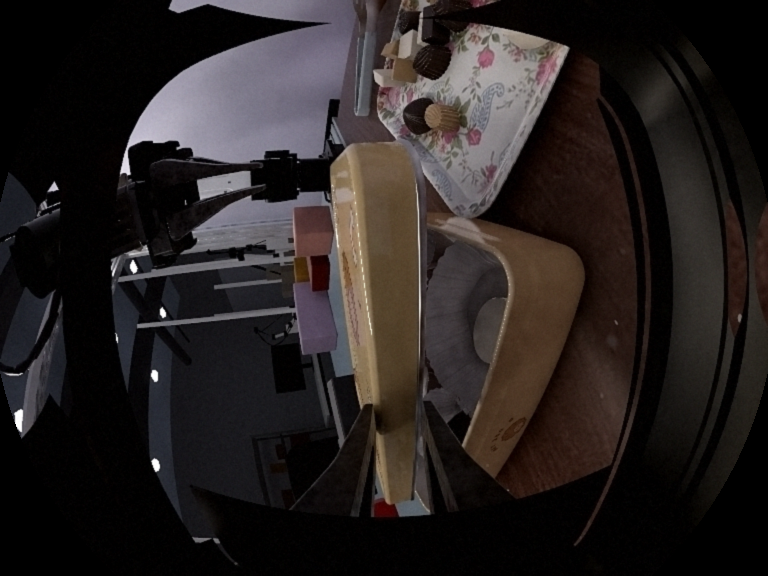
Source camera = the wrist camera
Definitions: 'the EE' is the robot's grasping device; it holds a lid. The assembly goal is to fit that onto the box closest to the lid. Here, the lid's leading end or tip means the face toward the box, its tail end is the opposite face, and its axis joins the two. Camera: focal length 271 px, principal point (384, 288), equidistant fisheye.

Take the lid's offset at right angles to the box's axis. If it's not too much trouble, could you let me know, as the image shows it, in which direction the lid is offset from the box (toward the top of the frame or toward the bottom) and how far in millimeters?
Toward the top of the frame, 27.4 mm

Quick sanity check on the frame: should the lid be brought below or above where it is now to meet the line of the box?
Below

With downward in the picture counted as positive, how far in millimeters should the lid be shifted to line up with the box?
+27.4 mm

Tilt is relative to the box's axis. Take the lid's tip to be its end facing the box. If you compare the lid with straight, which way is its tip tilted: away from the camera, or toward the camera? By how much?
Toward the camera, 9 degrees

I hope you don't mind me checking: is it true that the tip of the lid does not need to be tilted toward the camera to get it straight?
Yes

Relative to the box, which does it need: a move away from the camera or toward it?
away

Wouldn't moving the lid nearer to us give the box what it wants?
No
